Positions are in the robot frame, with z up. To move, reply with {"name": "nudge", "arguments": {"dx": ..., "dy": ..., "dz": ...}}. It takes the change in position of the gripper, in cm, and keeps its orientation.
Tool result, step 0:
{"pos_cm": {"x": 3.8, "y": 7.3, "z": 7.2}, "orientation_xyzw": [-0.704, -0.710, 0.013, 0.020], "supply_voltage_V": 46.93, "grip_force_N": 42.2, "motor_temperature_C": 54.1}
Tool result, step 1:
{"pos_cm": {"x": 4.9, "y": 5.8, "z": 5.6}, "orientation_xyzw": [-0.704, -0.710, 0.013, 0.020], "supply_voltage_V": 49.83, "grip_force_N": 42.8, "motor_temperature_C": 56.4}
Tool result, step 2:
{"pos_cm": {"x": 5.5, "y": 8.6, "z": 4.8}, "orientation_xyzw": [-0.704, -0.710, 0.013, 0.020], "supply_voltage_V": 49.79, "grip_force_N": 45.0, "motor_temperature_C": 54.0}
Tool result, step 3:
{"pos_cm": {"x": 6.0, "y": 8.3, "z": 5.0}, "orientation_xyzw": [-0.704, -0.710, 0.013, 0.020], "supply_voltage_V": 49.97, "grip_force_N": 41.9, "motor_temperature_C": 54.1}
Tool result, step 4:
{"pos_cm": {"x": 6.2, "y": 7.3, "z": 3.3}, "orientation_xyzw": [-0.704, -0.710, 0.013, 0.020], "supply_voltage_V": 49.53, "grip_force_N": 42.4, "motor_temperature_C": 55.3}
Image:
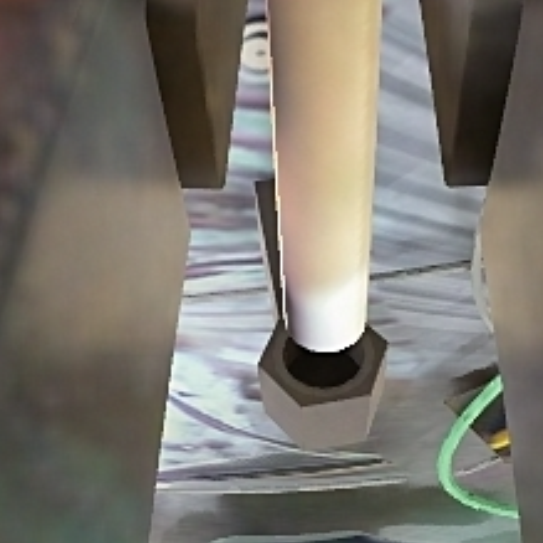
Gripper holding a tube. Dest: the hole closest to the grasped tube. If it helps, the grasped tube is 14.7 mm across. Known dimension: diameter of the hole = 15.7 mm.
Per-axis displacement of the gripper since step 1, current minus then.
{"x": 1.3, "y": 1.5, "z": -2.3}

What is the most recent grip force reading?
42.4 N
